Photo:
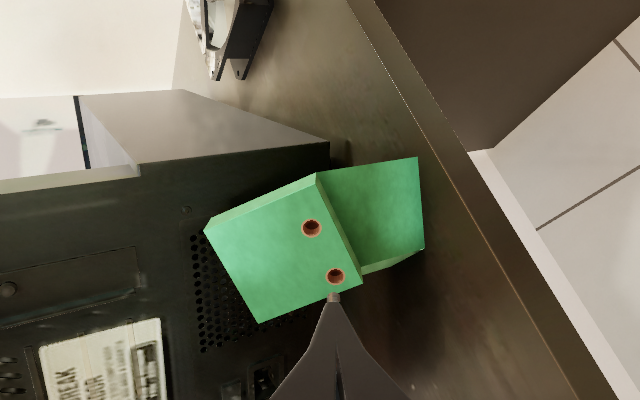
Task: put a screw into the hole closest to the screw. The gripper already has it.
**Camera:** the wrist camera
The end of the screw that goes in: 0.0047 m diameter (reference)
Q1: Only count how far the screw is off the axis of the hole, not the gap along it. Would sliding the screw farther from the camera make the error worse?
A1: No
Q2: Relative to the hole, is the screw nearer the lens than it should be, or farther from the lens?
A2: Nearer
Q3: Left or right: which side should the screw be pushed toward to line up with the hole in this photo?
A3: right
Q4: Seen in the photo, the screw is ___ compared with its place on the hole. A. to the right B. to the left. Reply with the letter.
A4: B
